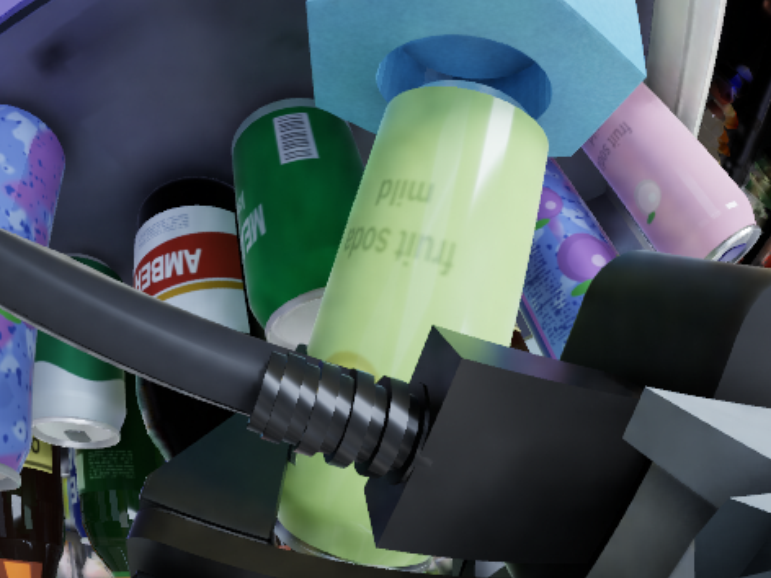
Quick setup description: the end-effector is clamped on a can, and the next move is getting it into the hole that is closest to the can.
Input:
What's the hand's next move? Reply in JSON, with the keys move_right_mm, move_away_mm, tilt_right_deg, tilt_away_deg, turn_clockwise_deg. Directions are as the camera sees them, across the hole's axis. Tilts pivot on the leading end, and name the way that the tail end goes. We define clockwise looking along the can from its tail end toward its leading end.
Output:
{"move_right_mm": -3.2, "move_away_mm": -10.7, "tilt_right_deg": 7, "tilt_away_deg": 0, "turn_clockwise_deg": 0}
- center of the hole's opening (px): (463, 91)
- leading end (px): (470, 116)
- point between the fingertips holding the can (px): (392, 389)
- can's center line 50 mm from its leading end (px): (435, 250)
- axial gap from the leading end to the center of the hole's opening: 3.0 mm
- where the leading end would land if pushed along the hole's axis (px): (470, 109)
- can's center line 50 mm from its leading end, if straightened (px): (453, 254)
